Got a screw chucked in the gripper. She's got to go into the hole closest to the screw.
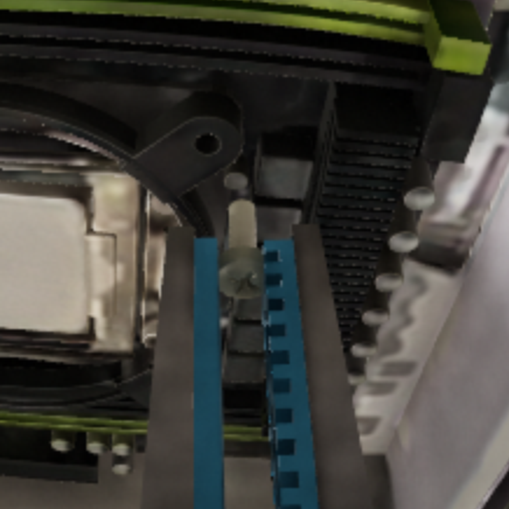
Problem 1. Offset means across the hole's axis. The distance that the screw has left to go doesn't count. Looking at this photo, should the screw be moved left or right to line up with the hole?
It should be moved left.

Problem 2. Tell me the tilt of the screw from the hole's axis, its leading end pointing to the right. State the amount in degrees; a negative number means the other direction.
-0.5

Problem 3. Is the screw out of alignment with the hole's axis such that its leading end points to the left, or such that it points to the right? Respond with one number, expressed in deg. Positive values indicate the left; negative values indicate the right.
0.5

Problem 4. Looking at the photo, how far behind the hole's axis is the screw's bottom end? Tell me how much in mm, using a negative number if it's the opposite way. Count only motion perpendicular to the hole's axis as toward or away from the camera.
-2.2

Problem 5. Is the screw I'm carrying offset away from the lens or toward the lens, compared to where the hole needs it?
It's offset toward the lens.
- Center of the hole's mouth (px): [207, 144]
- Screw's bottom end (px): [241, 207]
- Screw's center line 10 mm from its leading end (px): [243, 255]
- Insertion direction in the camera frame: [-0.02, -0.74, 0.67]
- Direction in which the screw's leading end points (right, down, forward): [-0.03, -0.74, 0.68]
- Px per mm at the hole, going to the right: 6.0
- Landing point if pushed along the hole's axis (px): [240, 134]
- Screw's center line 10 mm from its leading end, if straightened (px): [242, 255]
